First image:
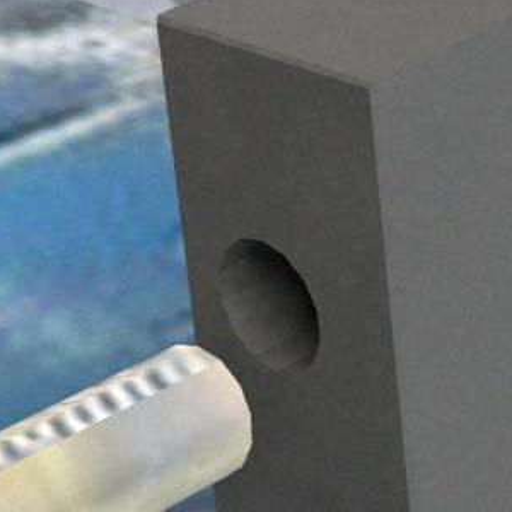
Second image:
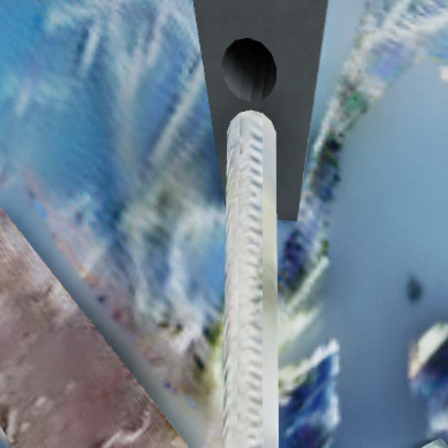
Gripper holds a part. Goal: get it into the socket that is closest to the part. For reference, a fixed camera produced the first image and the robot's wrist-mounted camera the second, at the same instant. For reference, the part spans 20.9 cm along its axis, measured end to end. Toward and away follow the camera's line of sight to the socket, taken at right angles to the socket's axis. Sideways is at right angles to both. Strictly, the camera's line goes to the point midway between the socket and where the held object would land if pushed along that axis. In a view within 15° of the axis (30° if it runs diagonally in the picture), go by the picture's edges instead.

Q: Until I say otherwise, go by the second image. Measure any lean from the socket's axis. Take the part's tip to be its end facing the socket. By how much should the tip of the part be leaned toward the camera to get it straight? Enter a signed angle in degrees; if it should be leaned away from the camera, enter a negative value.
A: 7°
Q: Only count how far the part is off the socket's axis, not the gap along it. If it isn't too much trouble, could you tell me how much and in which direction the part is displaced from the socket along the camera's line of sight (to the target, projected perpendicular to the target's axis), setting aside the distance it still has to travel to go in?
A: 7.5 mm away from the camera
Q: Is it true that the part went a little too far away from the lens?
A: Yes
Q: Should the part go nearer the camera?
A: Yes
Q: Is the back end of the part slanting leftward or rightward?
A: It slants rightward.
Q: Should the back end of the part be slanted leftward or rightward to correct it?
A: It should be slanted leftward.
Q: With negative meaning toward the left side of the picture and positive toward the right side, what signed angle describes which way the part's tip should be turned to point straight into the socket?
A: +6°
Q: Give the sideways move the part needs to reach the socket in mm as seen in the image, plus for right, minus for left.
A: -3.5 mm
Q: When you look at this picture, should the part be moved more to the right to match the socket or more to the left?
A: left
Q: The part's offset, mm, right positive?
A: 3.5 mm
